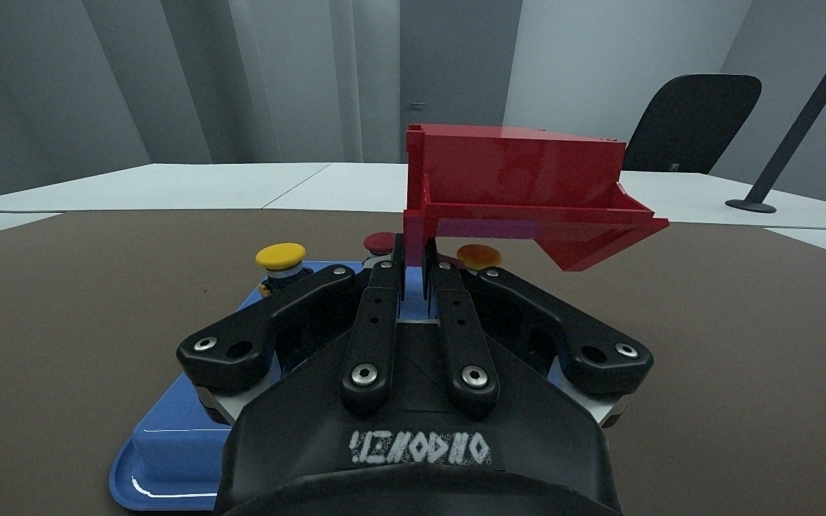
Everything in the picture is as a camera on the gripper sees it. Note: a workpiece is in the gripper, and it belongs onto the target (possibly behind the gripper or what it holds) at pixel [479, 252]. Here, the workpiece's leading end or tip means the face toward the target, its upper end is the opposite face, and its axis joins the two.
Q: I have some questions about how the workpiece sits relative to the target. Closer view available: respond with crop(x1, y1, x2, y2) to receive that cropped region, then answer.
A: crop(290, 80, 560, 350)
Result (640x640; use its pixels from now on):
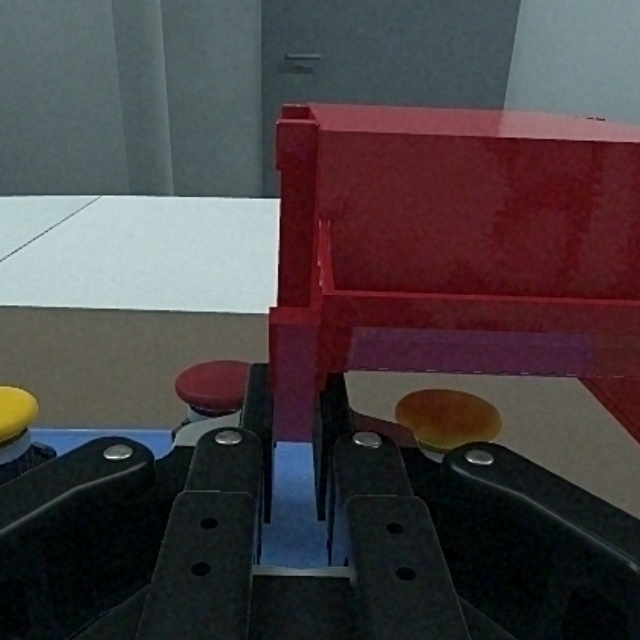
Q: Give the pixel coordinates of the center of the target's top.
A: x=449, y=407
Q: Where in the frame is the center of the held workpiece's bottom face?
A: x=430, y=348
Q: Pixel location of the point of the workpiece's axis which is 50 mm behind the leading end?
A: x=451, y=203
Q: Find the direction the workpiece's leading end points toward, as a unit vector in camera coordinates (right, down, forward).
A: [-0.04, 0.88, 0.48]
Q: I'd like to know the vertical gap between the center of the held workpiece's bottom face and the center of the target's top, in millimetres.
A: 22.5 mm
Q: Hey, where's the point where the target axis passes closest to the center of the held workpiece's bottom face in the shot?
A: x=458, y=351
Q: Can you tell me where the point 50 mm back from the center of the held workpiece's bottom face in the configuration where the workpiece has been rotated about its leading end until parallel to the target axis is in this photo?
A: x=449, y=203
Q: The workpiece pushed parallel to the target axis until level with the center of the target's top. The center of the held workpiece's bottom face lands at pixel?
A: x=422, y=403
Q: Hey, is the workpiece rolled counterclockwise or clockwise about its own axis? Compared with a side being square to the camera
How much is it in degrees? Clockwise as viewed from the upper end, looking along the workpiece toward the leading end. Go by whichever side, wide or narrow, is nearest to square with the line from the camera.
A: Counterclockwise, 13.9°
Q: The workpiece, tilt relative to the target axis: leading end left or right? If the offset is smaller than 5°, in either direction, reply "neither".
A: neither
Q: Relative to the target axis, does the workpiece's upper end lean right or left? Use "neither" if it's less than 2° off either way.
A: neither
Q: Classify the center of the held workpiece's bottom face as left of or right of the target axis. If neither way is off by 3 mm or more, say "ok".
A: Left
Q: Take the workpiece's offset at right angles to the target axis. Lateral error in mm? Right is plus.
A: -9.8 mm
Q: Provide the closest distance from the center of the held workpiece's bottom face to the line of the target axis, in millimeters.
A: 9.8 mm
